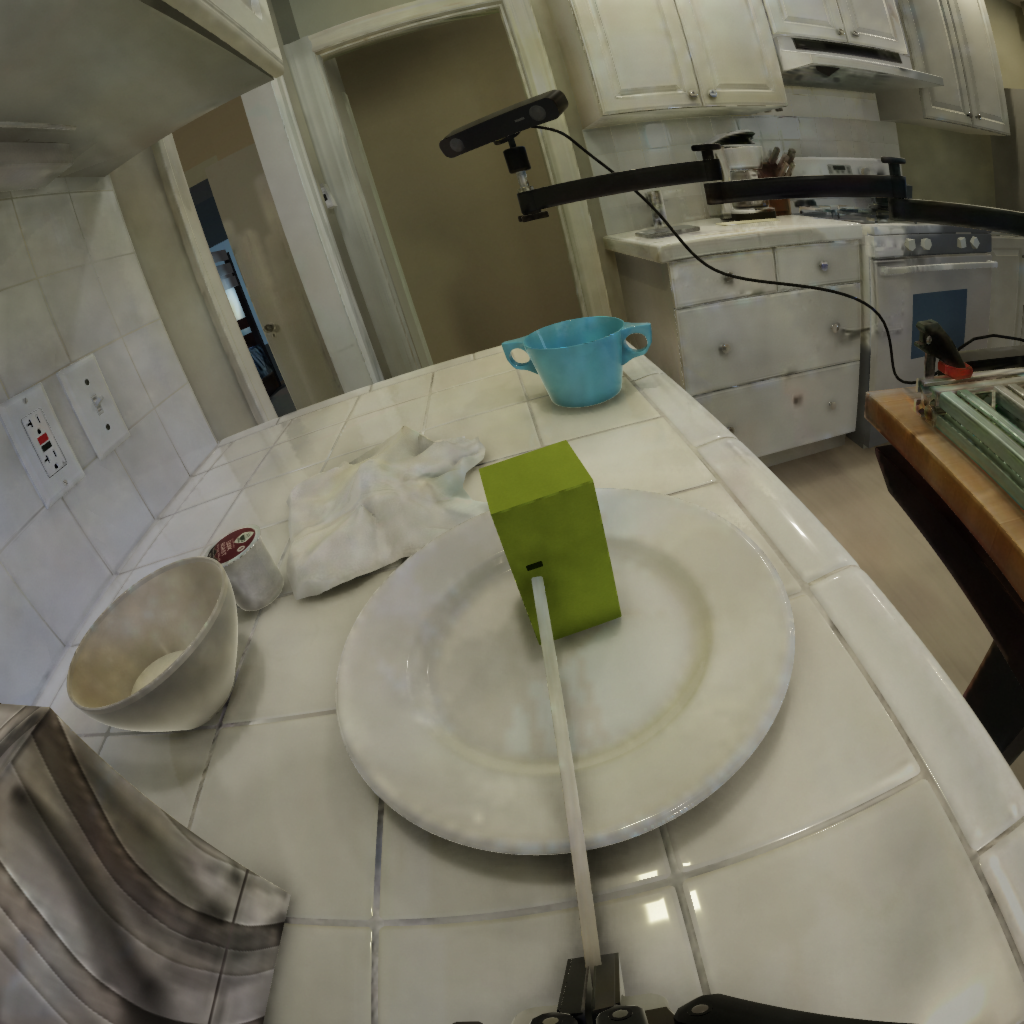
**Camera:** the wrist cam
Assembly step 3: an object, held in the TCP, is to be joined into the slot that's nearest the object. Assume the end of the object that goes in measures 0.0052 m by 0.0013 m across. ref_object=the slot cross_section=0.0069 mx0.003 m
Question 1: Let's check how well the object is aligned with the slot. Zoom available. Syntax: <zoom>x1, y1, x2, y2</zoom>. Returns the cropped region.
<zoom>500, 540, 600, 640</zoom>
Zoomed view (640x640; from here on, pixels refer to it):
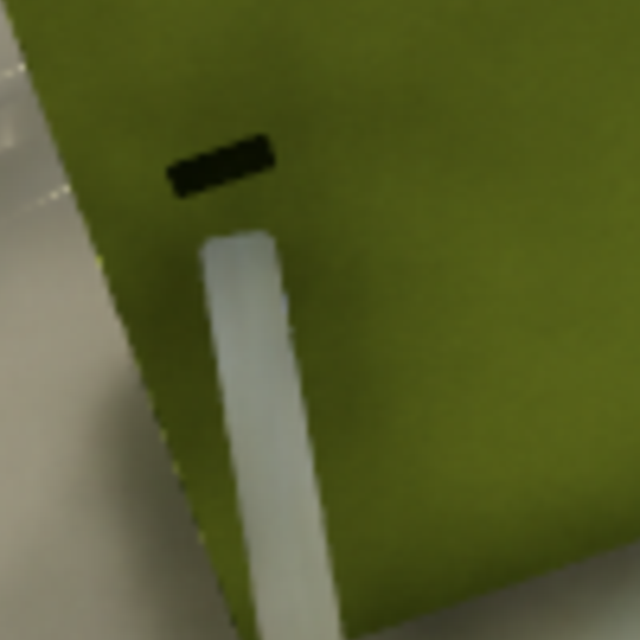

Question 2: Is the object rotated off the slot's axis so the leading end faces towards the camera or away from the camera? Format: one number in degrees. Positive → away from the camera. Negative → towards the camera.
-13.9

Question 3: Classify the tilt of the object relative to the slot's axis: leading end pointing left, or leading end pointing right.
Right

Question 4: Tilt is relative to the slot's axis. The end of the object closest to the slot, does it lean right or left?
It leans right.

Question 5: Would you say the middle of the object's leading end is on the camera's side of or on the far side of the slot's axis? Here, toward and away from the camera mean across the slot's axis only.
Far side

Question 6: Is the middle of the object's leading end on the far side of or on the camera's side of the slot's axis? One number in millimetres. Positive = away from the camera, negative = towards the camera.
3

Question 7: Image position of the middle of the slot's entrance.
(221, 166)

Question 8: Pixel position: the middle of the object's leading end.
(236, 240)

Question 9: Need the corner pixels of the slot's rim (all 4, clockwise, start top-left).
(164, 166), (266, 132), (277, 166), (176, 201)

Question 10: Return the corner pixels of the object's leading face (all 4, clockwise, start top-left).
(198, 241), (272, 229), (274, 240), (200, 252)

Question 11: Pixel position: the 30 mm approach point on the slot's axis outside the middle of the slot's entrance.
(329, 476)

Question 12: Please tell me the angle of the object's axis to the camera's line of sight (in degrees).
54.7

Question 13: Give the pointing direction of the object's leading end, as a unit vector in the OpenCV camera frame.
[-0.09, -0.73, 0.68]

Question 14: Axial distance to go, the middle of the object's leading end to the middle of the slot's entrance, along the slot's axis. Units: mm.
4 mm

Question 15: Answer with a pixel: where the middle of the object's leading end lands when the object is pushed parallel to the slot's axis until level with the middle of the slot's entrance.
(223, 202)

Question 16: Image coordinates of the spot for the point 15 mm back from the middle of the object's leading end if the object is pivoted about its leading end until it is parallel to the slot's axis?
(288, 392)

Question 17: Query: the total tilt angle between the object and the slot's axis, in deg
16.3
